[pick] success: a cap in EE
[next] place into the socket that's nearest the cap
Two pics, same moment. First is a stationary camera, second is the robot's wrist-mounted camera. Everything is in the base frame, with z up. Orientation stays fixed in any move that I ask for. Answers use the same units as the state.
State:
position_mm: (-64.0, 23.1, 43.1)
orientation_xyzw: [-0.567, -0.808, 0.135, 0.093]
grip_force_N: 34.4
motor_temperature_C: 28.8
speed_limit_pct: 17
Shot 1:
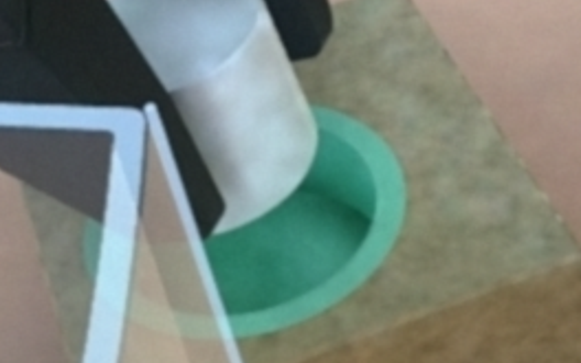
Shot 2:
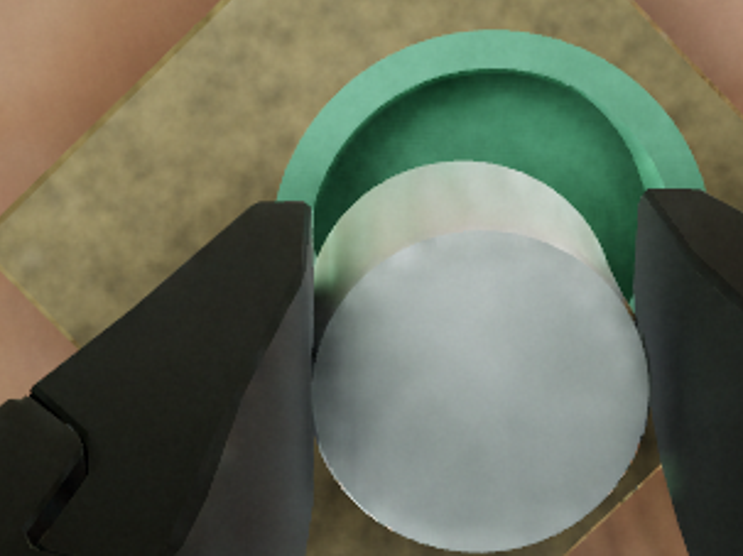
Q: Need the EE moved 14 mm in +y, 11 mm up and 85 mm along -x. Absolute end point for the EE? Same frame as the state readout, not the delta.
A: (-149.0, 37.1, 54.1)
